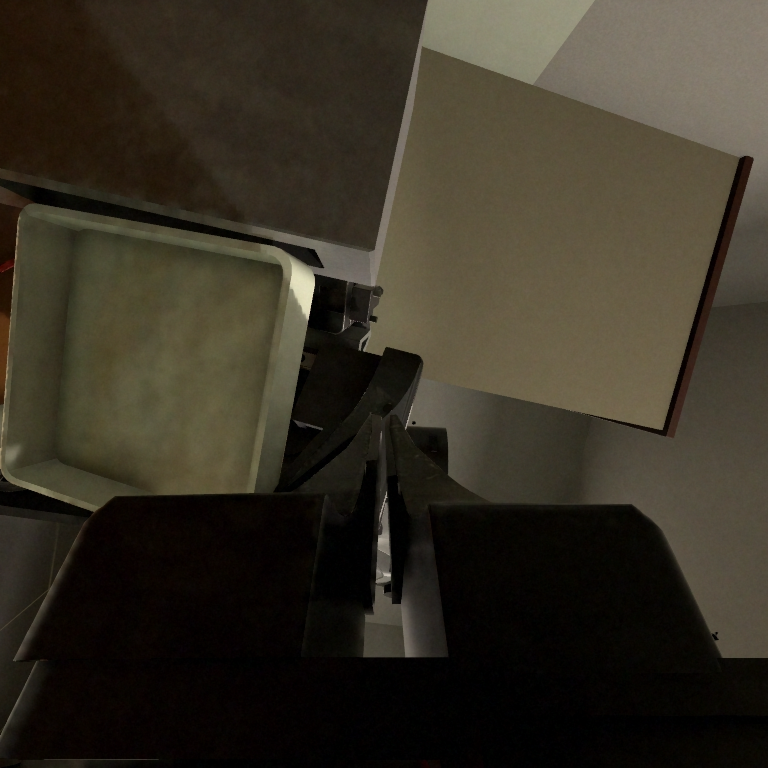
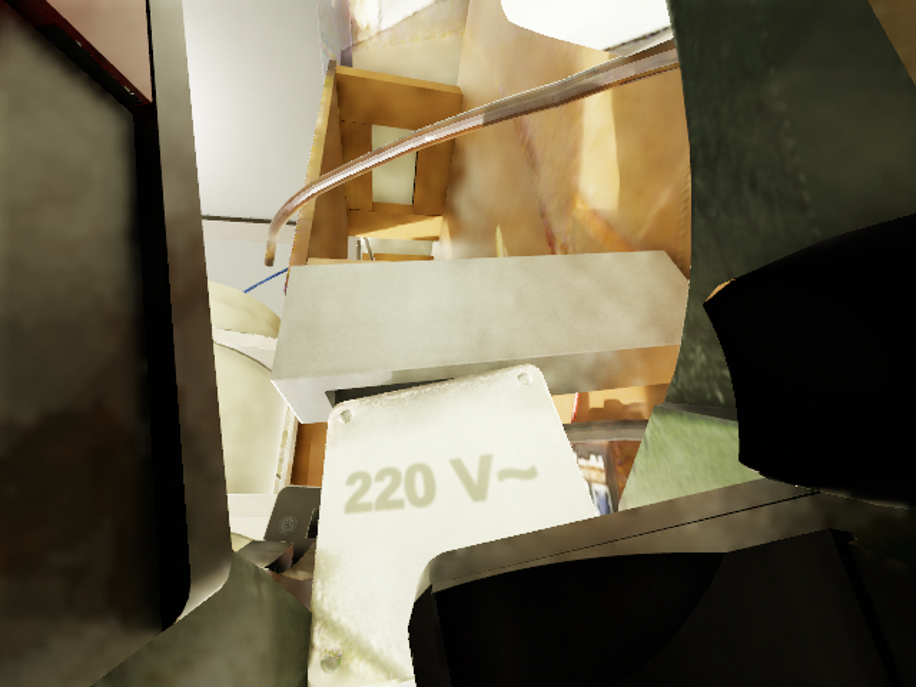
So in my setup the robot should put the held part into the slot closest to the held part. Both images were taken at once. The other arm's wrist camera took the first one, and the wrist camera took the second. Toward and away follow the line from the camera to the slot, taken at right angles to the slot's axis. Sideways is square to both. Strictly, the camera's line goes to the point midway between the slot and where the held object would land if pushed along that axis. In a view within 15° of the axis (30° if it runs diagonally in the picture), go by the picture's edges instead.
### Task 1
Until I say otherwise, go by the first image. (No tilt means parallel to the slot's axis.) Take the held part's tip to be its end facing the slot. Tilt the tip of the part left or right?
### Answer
Right
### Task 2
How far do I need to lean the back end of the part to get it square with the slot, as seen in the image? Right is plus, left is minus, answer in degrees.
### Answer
-3°
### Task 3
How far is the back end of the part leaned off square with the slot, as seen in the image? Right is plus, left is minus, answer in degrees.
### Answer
3°
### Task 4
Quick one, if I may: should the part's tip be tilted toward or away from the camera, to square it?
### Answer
Away
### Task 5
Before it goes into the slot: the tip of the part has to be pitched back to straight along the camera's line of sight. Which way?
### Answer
Away from the lens
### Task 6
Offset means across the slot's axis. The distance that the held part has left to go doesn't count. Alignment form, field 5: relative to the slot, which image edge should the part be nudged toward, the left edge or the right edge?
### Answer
Left edge
